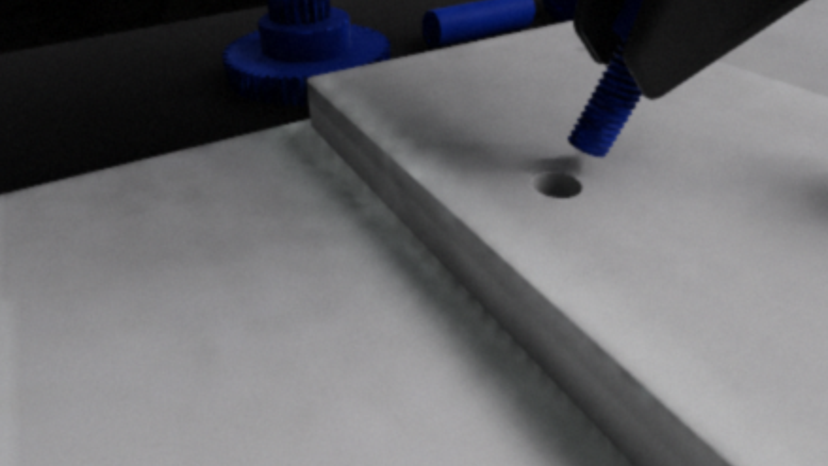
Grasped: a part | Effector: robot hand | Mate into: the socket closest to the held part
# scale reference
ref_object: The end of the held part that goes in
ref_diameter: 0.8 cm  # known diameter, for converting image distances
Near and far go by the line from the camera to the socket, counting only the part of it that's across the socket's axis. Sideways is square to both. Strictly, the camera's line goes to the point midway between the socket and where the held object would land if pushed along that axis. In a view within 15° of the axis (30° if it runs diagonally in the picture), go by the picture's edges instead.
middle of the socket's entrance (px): (556, 184)
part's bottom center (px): (586, 147)
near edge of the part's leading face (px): (585, 154)
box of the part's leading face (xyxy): [566, 137, 606, 158]
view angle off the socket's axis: 58.7°
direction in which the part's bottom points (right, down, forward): [-0.25, 0.77, 0.58]
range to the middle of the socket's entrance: 10.4 cm
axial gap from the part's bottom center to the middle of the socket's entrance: 4.5 mm
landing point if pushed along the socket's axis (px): (580, 167)
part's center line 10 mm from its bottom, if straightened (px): (599, 98)
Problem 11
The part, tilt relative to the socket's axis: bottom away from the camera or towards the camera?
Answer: towards
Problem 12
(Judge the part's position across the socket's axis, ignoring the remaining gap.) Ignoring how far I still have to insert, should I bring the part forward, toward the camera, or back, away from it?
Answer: I should bring it forward.
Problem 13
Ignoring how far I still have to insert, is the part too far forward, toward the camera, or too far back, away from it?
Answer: It's too far back.
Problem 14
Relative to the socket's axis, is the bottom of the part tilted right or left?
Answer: left
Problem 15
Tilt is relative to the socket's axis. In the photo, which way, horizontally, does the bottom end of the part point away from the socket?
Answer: Left
